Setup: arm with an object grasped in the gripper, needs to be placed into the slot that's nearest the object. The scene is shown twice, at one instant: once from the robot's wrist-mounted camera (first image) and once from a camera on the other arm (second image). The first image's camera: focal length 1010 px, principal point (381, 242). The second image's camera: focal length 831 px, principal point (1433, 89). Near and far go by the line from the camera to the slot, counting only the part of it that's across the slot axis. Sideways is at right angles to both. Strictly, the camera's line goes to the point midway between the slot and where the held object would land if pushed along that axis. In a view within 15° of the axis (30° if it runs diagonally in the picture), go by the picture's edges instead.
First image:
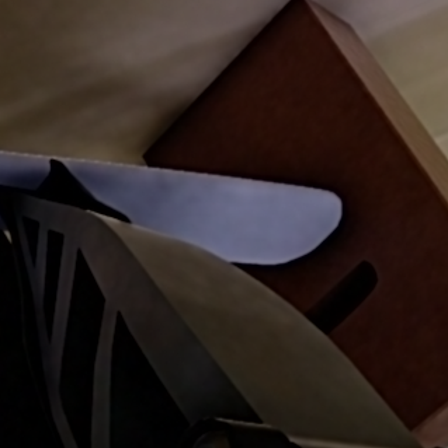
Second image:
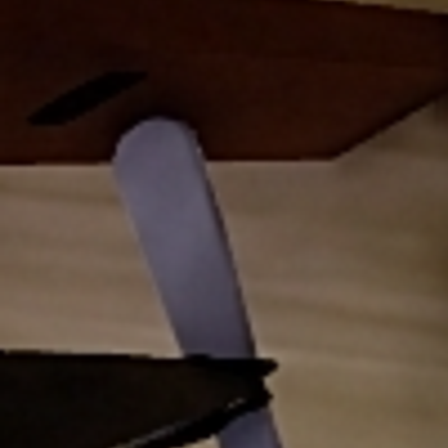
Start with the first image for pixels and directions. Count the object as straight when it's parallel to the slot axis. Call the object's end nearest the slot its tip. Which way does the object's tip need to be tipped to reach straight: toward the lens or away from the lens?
Toward the lens, by 4°.
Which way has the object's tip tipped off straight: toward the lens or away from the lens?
Away from the lens, by 4°.
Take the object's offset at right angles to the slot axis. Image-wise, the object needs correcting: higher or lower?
Lower
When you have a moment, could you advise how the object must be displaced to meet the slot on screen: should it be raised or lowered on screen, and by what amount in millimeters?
Lowered, 13.5 mm
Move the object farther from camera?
No
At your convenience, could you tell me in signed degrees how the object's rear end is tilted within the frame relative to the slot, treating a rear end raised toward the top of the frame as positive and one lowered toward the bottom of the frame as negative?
-5°
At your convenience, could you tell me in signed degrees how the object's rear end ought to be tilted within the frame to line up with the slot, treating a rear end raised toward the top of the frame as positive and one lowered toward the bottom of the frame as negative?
+5°
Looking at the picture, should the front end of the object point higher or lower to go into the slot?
lower
